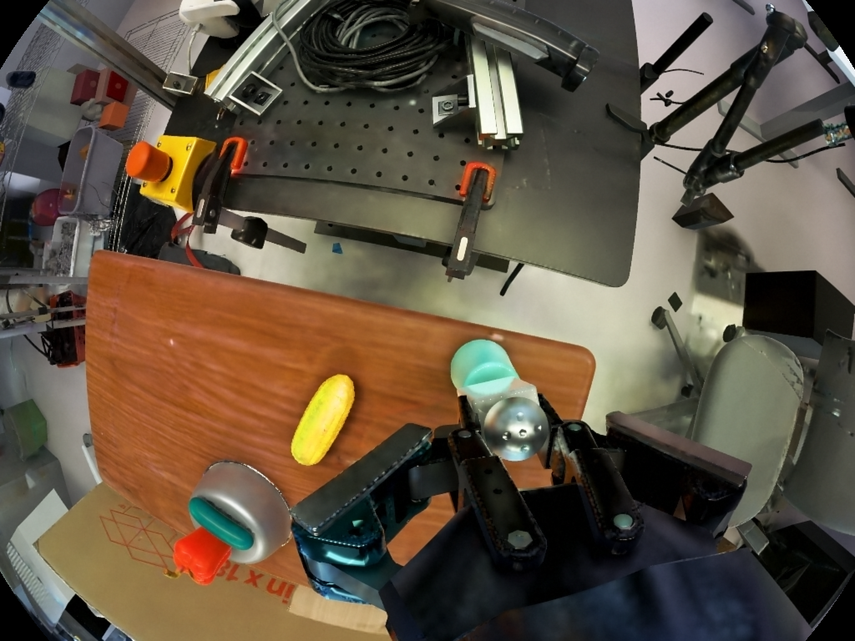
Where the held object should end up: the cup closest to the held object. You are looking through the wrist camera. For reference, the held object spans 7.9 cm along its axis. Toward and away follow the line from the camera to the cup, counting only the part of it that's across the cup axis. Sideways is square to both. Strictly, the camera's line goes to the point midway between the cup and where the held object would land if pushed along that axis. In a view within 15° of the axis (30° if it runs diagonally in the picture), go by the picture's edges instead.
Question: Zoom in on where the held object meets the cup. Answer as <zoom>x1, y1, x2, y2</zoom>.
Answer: <zoom>380, 340, 620, 580</zoom>
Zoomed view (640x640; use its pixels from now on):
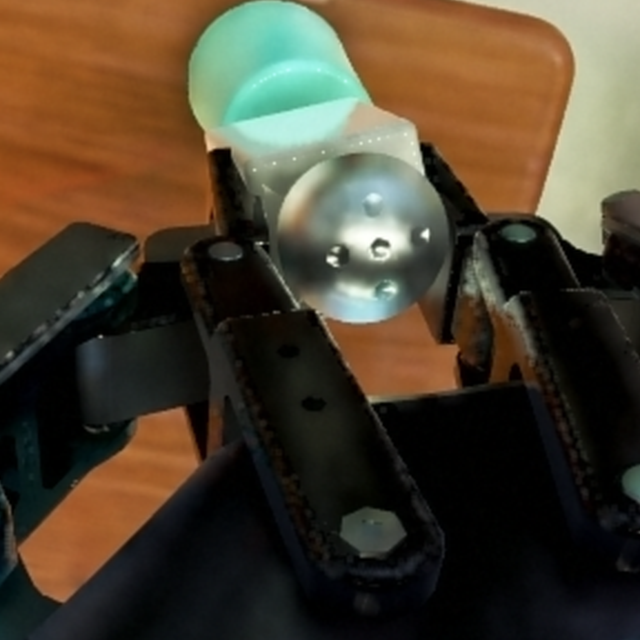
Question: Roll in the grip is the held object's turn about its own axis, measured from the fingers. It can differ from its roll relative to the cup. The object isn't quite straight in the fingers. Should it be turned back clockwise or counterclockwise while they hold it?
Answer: It should be turned back clockwise, 11 degrees.
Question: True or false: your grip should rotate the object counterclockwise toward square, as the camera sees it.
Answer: False
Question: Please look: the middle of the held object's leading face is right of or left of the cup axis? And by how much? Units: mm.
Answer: Left, 6.1 mm
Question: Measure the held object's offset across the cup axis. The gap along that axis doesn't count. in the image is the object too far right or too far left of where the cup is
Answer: too far left
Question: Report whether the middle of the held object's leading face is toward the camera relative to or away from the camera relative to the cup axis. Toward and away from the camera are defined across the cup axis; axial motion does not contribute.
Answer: Away
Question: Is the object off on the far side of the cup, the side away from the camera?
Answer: Yes
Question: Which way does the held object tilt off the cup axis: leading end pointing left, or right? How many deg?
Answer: Left, 6 deg
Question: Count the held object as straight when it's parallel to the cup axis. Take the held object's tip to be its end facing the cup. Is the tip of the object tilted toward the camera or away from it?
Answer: away
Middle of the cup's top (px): (301, 139)
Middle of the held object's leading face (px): (295, 188)
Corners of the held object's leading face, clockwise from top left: (203, 129), (355, 95), (384, 244), (233, 280)
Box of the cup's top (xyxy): [222, 62, 377, 213]
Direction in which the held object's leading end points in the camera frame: [0.03, 0.15, 0.99]
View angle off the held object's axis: 11 deg
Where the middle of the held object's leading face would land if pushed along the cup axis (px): (286, 167)
